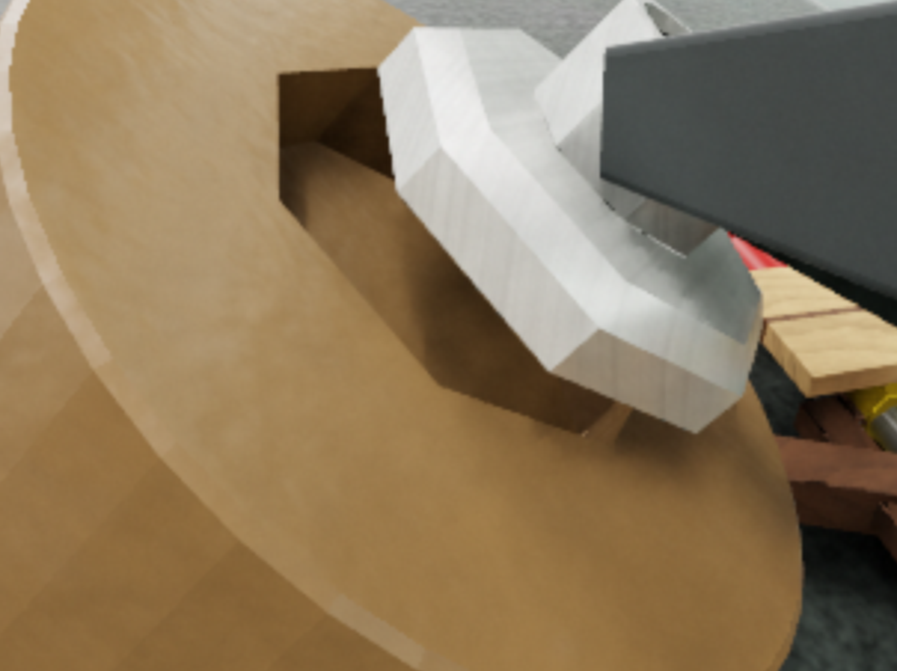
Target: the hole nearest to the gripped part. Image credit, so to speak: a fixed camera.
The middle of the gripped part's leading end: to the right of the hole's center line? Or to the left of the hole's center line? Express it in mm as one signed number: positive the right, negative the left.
6.0
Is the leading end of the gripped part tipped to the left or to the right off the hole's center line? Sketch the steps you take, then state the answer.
Leading end at (558, 223)
10 mm back along its center line: (624, 160)
If it were straight, that would be at (622, 158)
The difference has a component of 3.0 px to the right
At about 9.78 px/mm, that's 3.0 / 9.78 = 0.3 mm
Its back end leans asin(0.3 / 10) = 2° that way, so its leading end points to the left
Answer: left
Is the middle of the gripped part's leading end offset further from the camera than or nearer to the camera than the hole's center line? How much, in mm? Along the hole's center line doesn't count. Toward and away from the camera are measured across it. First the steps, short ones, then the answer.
Leading end at (558, 223), hole at (476, 227)
Gap along the axis ≈ 8.1 mm
Pushed straight in, it lands at (509, 272)
Its miss has a component of 8.8 px nearer to the camera
Scale that way ≈ 3.97 px/mm
Offset = 8.8 / 3.97 = 2.2 mm
Answer: nearer, 2.2 mm
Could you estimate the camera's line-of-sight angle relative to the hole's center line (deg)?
65°
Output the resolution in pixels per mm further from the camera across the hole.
3.9
